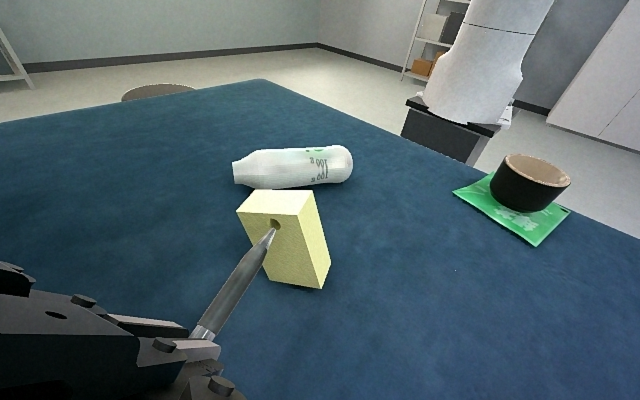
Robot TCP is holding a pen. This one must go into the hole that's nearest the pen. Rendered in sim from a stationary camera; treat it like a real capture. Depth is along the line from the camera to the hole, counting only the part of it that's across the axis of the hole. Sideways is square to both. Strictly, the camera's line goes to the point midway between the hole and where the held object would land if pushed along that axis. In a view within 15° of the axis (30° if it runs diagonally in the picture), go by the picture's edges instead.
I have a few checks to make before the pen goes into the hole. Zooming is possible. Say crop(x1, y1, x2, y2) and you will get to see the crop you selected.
crop(210, 190, 310, 290)
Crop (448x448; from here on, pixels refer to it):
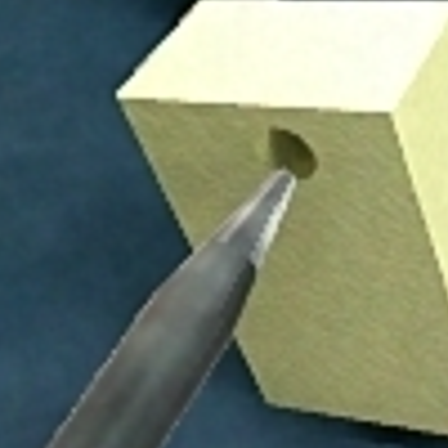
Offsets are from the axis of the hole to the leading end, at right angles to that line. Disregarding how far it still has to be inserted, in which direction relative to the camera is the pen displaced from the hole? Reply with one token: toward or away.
toward
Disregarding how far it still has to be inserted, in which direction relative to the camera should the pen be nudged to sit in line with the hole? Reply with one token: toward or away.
away
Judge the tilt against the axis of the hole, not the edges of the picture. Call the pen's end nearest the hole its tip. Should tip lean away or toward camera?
away
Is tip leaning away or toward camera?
toward
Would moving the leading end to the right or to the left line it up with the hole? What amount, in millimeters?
1.7 mm left
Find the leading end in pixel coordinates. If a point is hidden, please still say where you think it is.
(285, 176)
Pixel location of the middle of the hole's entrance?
(284, 154)
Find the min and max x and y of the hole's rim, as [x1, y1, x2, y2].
[252, 127, 316, 180]
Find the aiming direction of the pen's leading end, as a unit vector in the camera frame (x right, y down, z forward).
[0.37, -0.66, 0.66]
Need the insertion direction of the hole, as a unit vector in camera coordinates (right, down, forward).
[0.32, -0.59, 0.74]
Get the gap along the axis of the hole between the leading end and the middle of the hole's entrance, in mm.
5.6
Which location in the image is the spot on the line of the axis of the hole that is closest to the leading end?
(264, 184)
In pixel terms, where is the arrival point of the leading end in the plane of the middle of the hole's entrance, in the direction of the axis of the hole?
(306, 146)
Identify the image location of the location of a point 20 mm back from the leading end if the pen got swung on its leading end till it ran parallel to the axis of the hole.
(202, 301)
